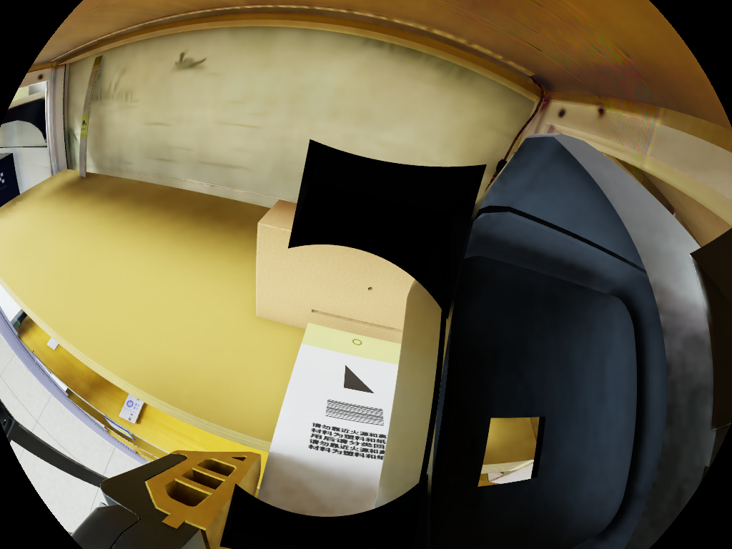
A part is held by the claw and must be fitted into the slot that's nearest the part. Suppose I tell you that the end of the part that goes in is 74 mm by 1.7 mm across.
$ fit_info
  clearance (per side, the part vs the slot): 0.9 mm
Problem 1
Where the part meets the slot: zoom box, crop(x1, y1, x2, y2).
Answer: crop(200, 220, 490, 510)
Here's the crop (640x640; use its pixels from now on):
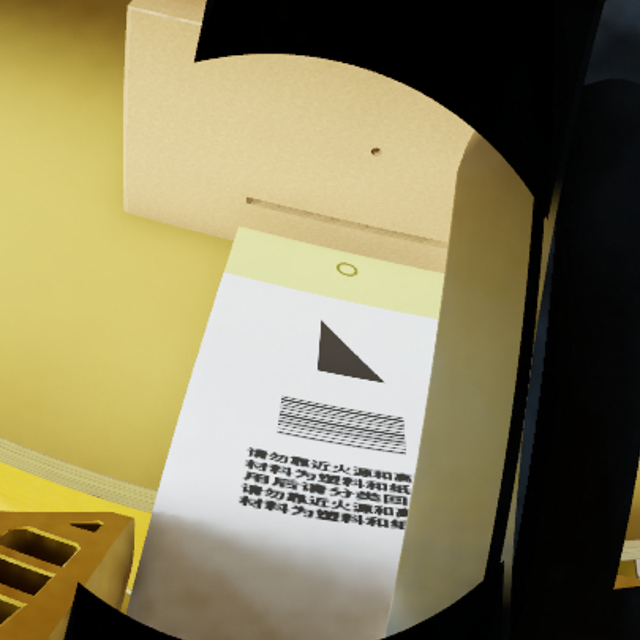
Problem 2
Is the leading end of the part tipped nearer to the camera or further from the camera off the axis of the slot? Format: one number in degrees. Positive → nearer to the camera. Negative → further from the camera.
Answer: -13
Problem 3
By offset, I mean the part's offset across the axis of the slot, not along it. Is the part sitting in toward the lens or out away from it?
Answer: in
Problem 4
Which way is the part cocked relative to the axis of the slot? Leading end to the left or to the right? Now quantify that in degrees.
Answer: 2° left
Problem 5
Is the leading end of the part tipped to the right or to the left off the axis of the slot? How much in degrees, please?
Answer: 2° left
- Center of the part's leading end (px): [347, 253]
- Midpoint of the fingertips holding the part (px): [341, 571]
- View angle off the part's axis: 35°
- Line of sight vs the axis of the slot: 46°
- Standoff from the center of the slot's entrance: 16.0 mm
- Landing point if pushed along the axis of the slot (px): [350, 219]
